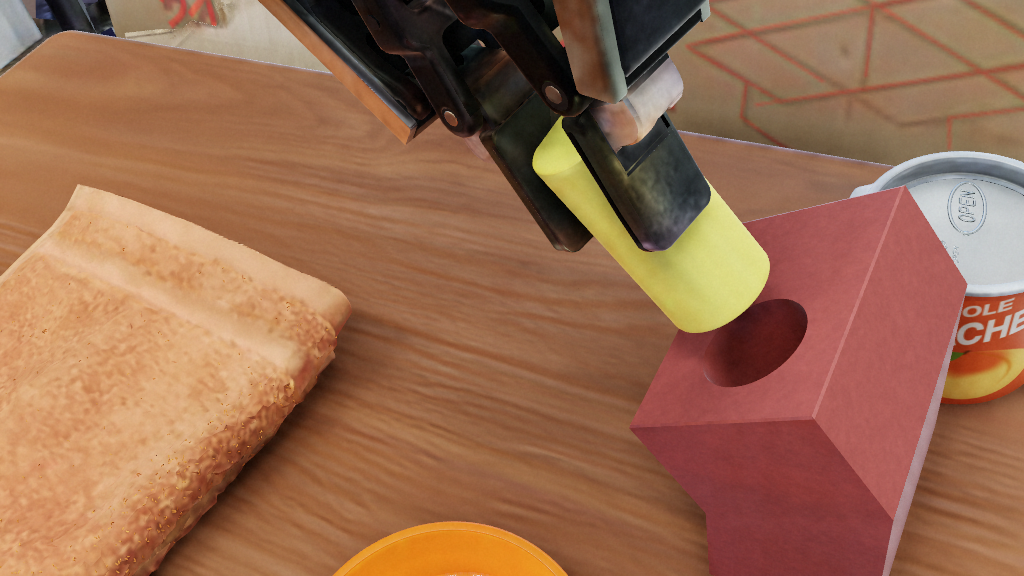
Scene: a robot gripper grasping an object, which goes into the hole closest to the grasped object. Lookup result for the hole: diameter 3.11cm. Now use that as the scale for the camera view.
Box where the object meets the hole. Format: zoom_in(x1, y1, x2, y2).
zoom_in(600, 220, 870, 490)
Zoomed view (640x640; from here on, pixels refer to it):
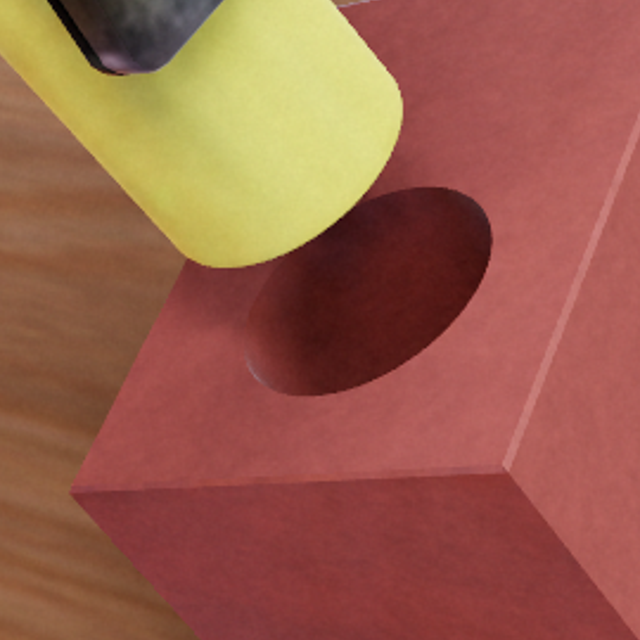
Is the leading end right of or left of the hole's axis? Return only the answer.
right
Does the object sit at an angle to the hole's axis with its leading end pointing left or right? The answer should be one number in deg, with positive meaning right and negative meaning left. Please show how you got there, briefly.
Leading end at [283, 162]
10 mm back along its center line: [232, 103]
If it were straight, that would be at [234, 99]
The difference has a component of 4.0 px left
At about 9.42 px/mm, that's 4.0 / 9.42 = 0.4 mm
Its back end leans asin(0.4 / 10) = 2° that way, so its leading end points right
Answer: +2
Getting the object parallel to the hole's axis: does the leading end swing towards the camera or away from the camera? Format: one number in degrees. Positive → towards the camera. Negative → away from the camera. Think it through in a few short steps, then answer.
Leading end at [283, 162]
10 mm back along its center line: [232, 103]
If it were straight, that would be at [234, 99]
The difference has a component of 2.7 px towards the camera
At about 4.5 px/mm, that's 2.7 / 4.5 = 0.6 mm
Its back end leans asin(0.6 / 10) = 3° that way, so its leading end points away from the camera
Answer: +3
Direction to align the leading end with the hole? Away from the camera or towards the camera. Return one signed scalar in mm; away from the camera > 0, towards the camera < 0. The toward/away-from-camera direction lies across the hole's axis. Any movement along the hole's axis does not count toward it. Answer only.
-2.7
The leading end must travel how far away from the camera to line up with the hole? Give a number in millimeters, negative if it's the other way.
-2.7
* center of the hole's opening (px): [364, 289]
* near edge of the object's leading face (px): [333, 225]
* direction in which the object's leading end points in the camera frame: [0.64, 0.63, 0.44]
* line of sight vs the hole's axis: 56 deg
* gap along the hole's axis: 17.6 mm
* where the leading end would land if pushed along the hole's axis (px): [366, 270]
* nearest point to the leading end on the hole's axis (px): [280, 181]
